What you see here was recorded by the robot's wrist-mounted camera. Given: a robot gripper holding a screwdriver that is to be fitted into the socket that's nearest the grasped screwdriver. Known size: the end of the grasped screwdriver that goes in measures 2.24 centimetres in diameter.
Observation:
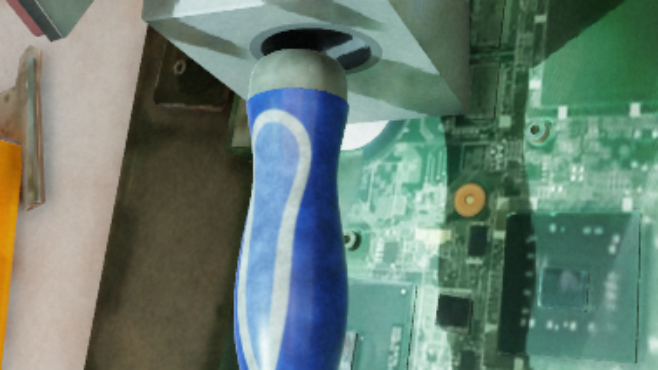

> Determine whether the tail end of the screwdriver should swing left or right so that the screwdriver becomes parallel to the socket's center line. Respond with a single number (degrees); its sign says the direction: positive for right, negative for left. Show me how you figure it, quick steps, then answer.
Leading end at [299, 56]
50 mm back along its center line: [292, 272]
If it were straight, that would be at [287, 272]
The difference has a component of 4.5 px right
At about 4.67 px/mm, that's 4.5 / 4.67 = 1.0 mm
Its tail end leans asin(1.0 / 50) = 1° that way, so its leading end points left
So: -1
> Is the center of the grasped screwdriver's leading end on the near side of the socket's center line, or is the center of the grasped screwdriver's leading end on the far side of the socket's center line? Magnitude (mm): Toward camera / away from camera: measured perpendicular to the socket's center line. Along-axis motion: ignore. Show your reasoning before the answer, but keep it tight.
Leading end at [299, 56], socket at [316, 51]
Gap along the axis ≈ 0.9 mm
Pushed straight in, it lands at [299, 53]
Its miss has a component of 2.7 px to the far side
Scale that way ≈ 1.73 px/mm
Offset = 2.7 / 1.73 = 1.6 mm
So: Far side, 1.6 mm
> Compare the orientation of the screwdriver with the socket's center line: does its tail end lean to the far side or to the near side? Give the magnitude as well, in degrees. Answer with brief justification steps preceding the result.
If it were straight, the screwdriver would be seen about 67° from end-on
It's seen about 67° from end-on
Its tail end leans 67 - 67 = 0°
So: 0 degrees
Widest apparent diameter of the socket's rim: 111 px
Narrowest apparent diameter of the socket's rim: 44 px
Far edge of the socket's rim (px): [314, 72]
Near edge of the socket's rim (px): [317, 28]
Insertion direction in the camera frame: [0.04, -0.95, 0.29]
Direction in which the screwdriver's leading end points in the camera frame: [0.02, -0.95, 0.30]
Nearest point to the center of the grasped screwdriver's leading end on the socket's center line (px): [315, 55]
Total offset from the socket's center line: 4.0 mm
